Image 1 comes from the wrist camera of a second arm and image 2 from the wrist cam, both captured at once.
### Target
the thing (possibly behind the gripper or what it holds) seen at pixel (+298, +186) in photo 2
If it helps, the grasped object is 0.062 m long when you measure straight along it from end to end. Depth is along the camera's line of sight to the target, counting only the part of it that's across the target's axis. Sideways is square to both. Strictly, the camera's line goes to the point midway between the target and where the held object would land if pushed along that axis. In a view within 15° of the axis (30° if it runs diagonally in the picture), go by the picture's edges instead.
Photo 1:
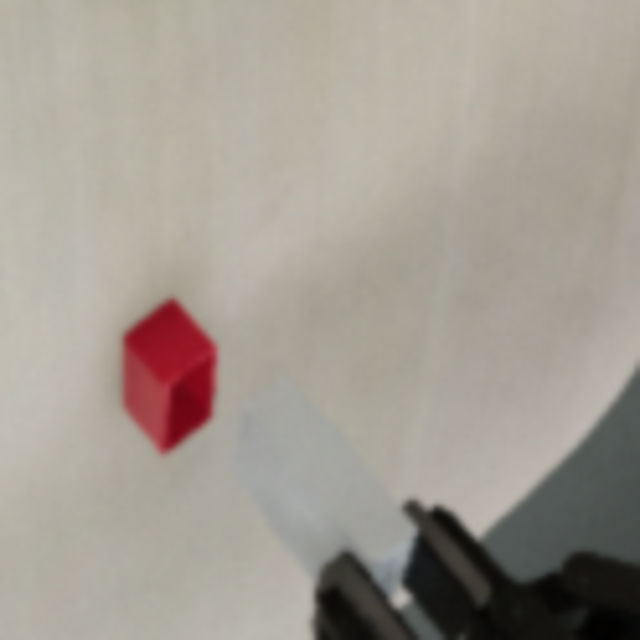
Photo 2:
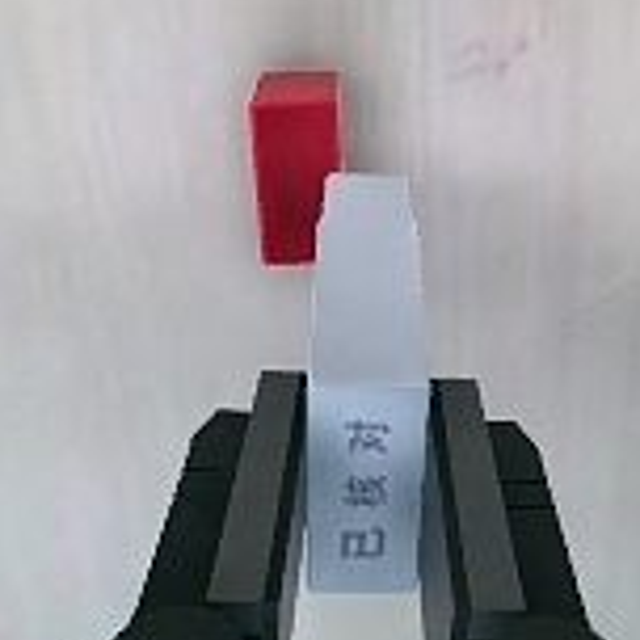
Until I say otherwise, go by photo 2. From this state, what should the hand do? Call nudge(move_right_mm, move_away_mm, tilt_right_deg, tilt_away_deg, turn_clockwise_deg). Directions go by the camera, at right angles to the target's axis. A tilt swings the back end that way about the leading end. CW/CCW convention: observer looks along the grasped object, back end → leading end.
nudge(-14.0, -7.3, 1, 0, -3)

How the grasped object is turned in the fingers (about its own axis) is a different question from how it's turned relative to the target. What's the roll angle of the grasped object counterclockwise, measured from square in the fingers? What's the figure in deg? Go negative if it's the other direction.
2
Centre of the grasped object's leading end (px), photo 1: (258, 424)
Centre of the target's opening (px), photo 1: (189, 402)
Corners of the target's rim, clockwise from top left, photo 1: (167, 385), (215, 348), (210, 418), (164, 453)
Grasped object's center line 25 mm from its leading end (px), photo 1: (308, 486)
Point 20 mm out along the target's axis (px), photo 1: (230, 450)
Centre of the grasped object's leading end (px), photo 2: (364, 256)
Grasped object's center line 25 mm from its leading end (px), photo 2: (364, 329)
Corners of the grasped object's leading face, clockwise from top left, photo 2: (326, 173), (406, 175), (399, 332), (324, 331)
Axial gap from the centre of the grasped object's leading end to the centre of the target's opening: 15.2 mm
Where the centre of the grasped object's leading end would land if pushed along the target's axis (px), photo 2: (363, 221)
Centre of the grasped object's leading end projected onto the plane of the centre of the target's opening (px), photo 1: (227, 389)

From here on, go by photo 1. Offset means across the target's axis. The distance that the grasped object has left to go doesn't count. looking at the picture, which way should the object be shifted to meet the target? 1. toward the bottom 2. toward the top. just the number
1
